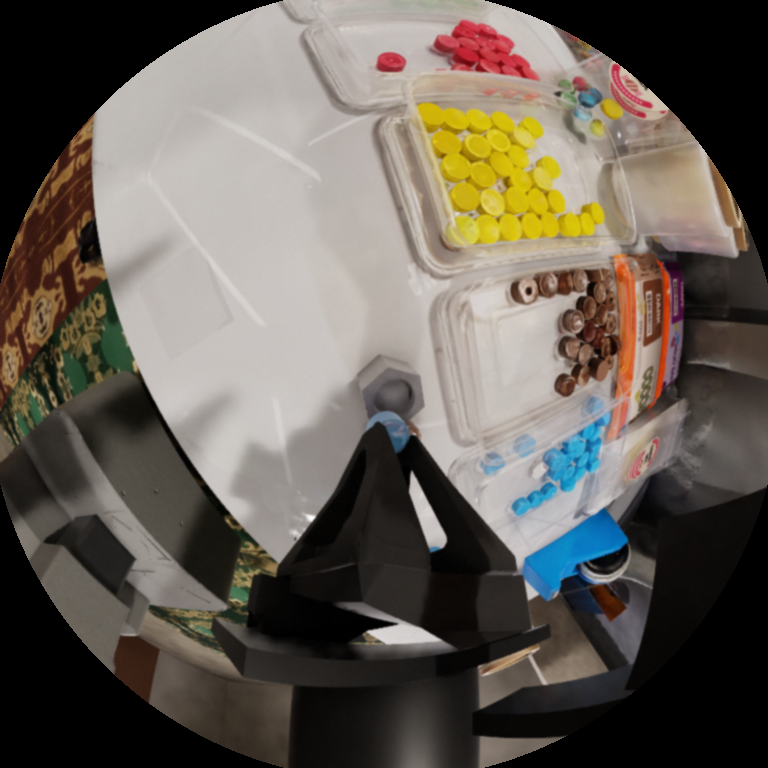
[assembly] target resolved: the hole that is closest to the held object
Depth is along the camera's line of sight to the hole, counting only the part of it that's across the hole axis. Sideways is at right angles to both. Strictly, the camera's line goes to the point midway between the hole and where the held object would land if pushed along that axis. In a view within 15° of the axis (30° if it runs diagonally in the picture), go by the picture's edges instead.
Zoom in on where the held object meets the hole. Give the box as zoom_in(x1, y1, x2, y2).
zoom_in(310, 340, 460, 490)
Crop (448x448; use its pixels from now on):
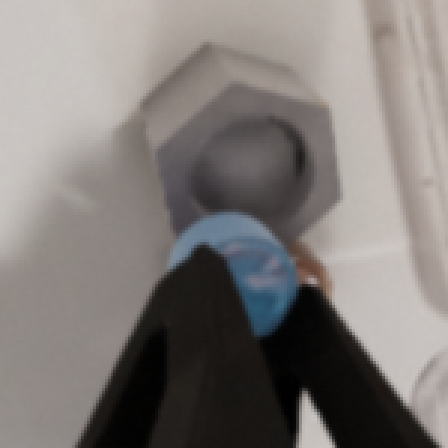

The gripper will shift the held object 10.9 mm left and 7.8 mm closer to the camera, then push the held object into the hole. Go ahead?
No. That move goes the wrong way. Tilt the held object's tail end 5.1° left, pivoting on its leading end. Shift the held object 10.9 mm right and 7.8 mm closer to the camera. Then slide it straight in.
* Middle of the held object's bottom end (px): [222, 262]
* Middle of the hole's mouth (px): [252, 176]
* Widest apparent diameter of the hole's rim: 130 px
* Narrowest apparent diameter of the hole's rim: 117 px
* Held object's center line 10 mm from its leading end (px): [238, 289]
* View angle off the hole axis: 25.4°
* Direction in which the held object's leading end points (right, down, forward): [-0.25, -0.28, 0.93]
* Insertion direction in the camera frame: [-0.17, -0.32, 0.93]
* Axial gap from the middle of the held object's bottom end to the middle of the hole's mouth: 10.1 mm
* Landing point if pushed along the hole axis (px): [212, 236]
